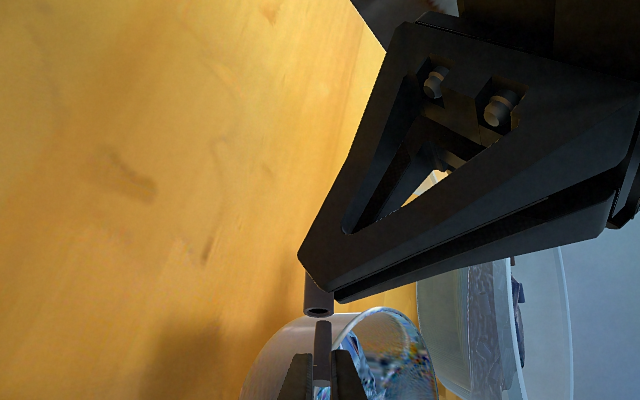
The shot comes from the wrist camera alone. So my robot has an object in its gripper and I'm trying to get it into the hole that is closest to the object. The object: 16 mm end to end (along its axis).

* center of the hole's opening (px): [318, 312]
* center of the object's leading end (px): [323, 323]
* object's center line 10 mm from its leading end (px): [322, 359]
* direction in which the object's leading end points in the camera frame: [0.05, -0.74, 0.67]
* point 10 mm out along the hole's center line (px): [316, 350]
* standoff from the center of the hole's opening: 0.9 mm
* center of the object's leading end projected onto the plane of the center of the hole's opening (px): [323, 320]
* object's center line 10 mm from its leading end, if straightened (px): [322, 360]
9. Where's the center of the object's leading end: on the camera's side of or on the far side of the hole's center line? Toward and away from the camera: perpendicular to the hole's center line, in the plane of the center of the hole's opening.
far side
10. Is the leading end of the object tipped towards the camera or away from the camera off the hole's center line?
away
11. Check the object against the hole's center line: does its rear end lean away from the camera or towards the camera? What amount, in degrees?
4.7° towards
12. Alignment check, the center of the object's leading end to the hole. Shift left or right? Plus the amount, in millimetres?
1.6 mm left
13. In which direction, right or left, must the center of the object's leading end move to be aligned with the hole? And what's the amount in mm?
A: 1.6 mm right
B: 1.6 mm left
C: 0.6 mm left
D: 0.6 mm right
B
